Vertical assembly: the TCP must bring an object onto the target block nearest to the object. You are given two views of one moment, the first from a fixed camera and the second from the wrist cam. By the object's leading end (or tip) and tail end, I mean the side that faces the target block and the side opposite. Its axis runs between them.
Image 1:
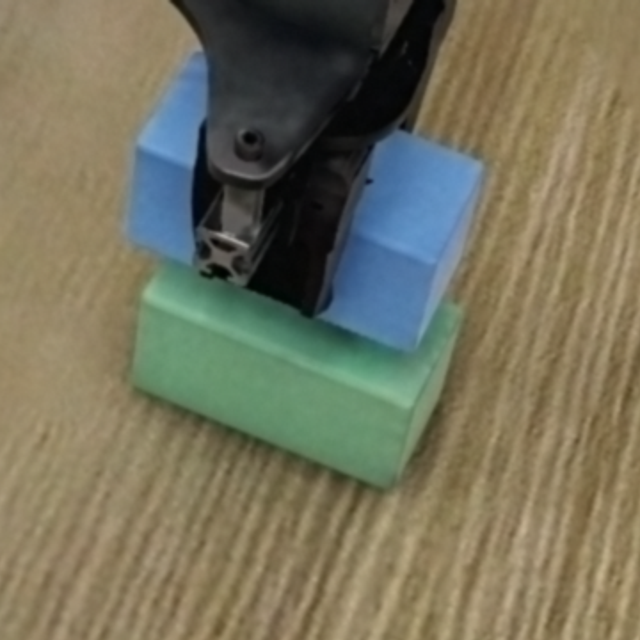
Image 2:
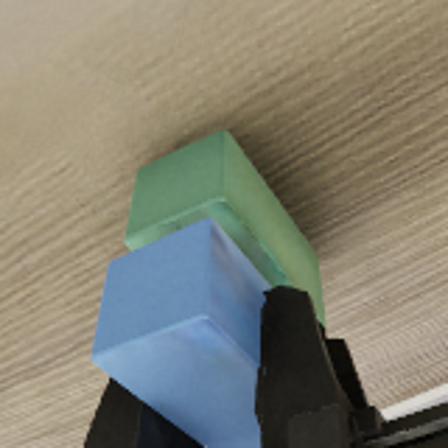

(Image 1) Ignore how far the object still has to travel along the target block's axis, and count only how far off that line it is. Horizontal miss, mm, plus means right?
-3.4 mm
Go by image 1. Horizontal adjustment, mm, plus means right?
3.4 mm
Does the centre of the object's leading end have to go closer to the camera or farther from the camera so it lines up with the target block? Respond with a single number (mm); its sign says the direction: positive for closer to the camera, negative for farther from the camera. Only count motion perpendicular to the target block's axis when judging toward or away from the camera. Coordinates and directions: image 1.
2.4
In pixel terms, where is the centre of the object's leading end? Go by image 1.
[294, 250]
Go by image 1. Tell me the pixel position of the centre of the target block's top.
[302, 298]
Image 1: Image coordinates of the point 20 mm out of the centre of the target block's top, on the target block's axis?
[315, 231]
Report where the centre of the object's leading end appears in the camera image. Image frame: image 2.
[228, 313]
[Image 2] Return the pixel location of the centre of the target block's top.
[231, 290]
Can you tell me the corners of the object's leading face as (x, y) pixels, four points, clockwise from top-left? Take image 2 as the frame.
[105, 260], [211, 212], [332, 355], [240, 386]
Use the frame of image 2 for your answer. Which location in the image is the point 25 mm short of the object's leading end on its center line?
[227, 399]
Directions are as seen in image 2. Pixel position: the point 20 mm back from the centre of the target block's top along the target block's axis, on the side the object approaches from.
[231, 352]
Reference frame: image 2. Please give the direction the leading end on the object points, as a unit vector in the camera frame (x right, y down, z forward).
[0.04, -0.65, 0.76]
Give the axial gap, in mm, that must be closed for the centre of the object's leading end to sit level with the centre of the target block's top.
10.9 mm
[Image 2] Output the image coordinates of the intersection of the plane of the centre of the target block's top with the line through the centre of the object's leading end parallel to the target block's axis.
[229, 280]
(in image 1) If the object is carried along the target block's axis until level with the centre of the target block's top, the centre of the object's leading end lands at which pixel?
[287, 286]
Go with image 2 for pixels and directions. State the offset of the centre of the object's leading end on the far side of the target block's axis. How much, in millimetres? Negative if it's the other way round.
-4.0
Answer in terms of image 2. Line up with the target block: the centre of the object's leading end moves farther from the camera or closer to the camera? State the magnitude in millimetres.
farther, 4.0 mm
